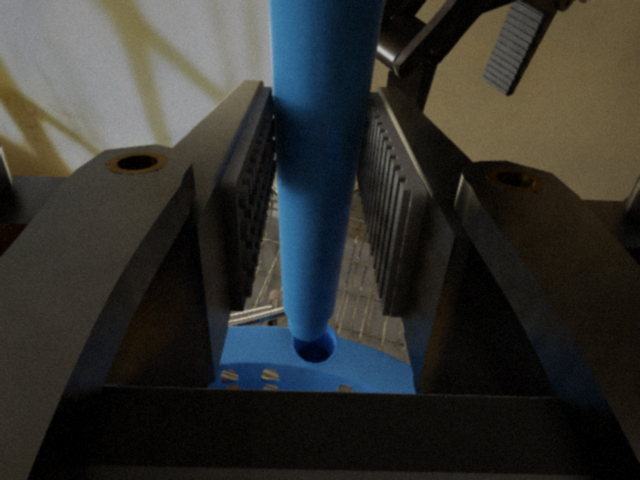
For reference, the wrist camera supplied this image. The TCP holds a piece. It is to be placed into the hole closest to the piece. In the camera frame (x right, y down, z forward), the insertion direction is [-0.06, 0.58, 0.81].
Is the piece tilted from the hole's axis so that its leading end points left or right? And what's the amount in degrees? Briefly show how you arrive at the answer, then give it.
Leading end at [307, 323]
50 mm back along its center line: [311, 259]
If it were straight, that would be at [312, 261]
The difference has a component of 1.3 px left
At about 2.89 px/mm, that's 1.3 / 2.89 = 0.4 mm
Its rear end leans asin(0.4 / 50) = 0° that way
Answer: 0 degrees
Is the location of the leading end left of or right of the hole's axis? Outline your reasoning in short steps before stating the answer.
Leading end at [307, 323], hole at [315, 342]
Gap along the axis ≈ 16.2 mm
Pushed straight in, it lands at [306, 338]
Its miss has a component of 8.6 px left
Scale that way ≈ 2.14 px/mm
Offset = 8.6 / 2.14 = 4.0 mm
Answer: left
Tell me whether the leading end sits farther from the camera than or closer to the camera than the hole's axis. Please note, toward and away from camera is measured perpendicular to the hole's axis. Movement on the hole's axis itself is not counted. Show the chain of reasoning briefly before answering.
Leading end at [307, 323], hole at [315, 342]
Gap along the axis ≈ 16.2 mm
Pushed straight in, it lands at [306, 338]
Its miss has a component of 3.1 px farther from the camera
Scale that way ≈ 2.02 px/mm
Offset = 3.1 / 2.02 = 1.5 mm
Answer: farther
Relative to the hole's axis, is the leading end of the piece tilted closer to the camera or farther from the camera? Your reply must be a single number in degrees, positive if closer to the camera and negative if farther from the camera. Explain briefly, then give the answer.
If it were straight, the piece would be seen about 25° from end-on
It's seen about 26° from end-on
Its rear end leans 26 - 25 = 1° farther from the camera, so its leading end points closer to the camera
Answer: +1
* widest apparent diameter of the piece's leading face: 39 px
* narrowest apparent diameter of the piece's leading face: 36 px
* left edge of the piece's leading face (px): [288, 321]
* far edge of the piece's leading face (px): [309, 306]
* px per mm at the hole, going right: 2.1
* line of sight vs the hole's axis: 23 degrees
